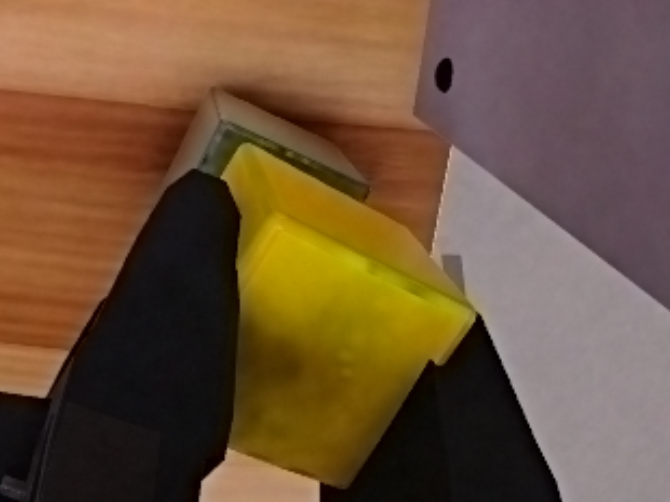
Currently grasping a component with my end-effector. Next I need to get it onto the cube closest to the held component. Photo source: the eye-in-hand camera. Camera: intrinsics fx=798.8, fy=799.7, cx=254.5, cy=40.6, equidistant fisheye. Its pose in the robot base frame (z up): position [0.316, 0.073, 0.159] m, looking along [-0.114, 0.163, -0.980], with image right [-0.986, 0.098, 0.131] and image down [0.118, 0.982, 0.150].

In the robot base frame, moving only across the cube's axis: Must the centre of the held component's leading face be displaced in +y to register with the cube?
Yes
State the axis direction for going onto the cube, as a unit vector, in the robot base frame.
[0.00, 0.00, -1.00]
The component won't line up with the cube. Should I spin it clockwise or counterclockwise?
Spin it 4° counterclockwise.
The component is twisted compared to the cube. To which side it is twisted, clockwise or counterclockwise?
Clockwise
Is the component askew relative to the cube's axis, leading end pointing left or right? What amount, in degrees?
0 deg
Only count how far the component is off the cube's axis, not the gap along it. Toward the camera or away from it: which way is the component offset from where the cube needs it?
Toward
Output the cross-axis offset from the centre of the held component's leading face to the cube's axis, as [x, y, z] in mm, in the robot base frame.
[-1.1, 3.7, 0.0]
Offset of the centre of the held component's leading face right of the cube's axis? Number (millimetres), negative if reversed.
-0.2
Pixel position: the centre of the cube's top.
(262, 228)
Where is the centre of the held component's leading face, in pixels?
(276, 267)
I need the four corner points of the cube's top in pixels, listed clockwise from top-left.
(222, 118), (376, 188), (299, 325), (148, 265)
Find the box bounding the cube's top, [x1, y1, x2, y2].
[148, 118, 376, 325]
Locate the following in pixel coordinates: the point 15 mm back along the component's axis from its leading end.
(295, 315)
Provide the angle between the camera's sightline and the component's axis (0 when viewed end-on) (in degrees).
27
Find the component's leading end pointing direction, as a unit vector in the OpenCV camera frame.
[-0.13, -0.15, 0.98]
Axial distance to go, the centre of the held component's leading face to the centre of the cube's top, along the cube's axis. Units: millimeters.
24.1 mm
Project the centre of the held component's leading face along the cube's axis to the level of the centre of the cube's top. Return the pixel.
(254, 209)
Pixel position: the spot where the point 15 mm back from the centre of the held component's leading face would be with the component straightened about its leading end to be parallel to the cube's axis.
(294, 315)
